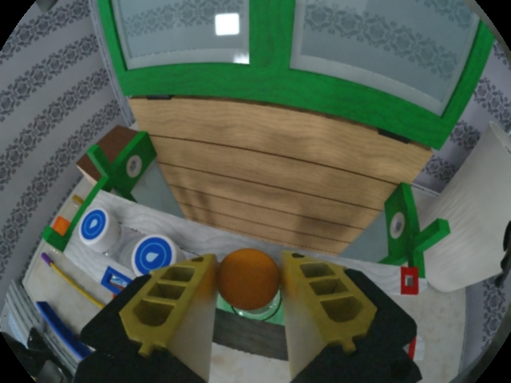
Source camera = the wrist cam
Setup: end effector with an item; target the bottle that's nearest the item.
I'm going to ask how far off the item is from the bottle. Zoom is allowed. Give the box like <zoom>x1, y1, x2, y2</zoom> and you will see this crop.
<zoom>180, 230, 290, 340</zoom>
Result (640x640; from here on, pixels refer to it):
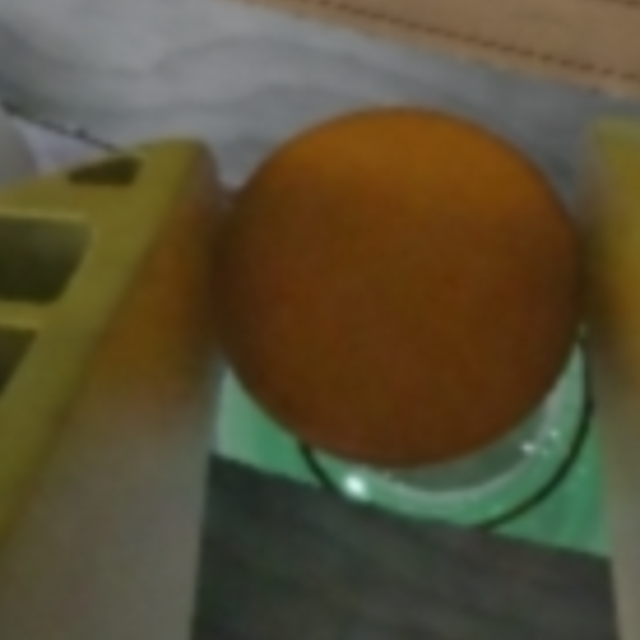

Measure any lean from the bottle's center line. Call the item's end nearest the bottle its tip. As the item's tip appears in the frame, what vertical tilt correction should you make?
Tip tilted down

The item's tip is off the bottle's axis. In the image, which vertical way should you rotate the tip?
Down

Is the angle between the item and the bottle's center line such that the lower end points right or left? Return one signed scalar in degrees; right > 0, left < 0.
-1

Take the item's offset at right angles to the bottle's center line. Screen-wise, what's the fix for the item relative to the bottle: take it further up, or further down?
Take it further down on the screen.

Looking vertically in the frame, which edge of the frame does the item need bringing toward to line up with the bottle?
The bottom edge
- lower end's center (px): (399, 302)
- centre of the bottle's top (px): (440, 373)
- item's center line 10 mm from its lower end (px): (397, 286)
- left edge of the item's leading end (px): (226, 296)
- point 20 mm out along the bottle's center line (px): (443, 338)
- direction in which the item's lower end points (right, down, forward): [-0.02, 0.55, 0.84]
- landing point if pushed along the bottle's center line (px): (399, 308)
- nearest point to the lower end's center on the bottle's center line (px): (440, 369)
